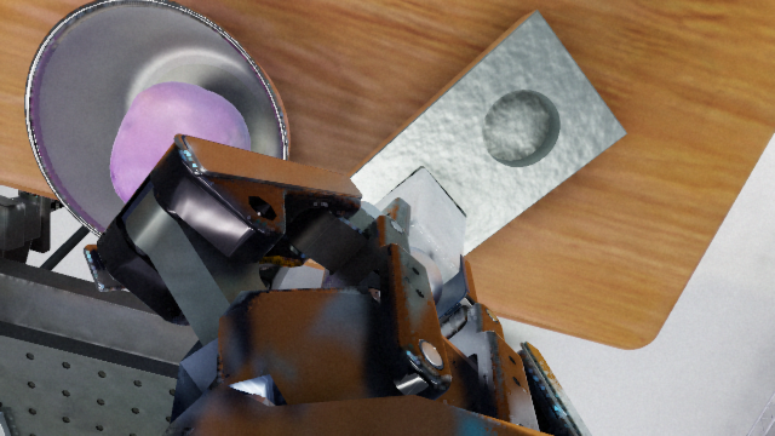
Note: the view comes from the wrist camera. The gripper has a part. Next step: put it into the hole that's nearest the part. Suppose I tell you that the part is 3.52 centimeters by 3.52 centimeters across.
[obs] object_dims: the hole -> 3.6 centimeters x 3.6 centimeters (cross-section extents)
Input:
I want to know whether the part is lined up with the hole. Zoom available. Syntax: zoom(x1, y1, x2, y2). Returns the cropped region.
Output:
zoom(330, 120, 530, 320)
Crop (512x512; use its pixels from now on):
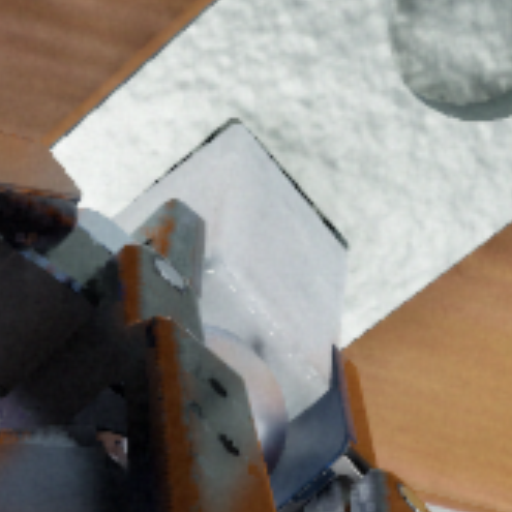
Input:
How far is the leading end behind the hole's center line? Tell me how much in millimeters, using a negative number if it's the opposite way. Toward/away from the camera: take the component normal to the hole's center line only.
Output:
-0.8
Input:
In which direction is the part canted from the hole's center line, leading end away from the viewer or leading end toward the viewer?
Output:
toward
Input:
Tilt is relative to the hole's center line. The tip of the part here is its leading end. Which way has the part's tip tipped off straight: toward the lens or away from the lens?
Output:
Toward the lens, by 2.4°.
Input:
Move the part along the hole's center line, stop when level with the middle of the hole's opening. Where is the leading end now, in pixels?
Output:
(224, 236)
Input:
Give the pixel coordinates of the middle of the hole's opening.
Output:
(224, 239)
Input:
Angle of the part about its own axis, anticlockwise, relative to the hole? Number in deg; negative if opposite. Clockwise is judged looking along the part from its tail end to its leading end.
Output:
-2.1
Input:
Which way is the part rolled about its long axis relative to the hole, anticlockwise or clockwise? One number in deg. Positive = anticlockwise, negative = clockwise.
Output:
-2.1
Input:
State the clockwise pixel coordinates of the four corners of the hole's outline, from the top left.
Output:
(96, 231), (235, 113), (353, 248), (215, 356)
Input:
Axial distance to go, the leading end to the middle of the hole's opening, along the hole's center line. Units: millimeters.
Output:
3.5 mm
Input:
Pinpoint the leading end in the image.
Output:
(224, 241)
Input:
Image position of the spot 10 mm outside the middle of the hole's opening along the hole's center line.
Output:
(225, 256)
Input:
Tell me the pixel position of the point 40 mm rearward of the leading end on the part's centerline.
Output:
(208, 331)
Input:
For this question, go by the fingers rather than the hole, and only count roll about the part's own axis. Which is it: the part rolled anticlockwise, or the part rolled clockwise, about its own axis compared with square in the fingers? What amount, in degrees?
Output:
clockwise, 6.6 deg
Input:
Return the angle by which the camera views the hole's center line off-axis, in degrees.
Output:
18.6 deg
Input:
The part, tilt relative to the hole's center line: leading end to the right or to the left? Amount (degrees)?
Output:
right, 4.5 deg
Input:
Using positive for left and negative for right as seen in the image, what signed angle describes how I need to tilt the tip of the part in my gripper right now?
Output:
4.5°
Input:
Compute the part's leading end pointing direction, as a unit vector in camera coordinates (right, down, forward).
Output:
[0.13, -0.37, 0.92]
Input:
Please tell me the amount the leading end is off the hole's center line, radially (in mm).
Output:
0.8 mm
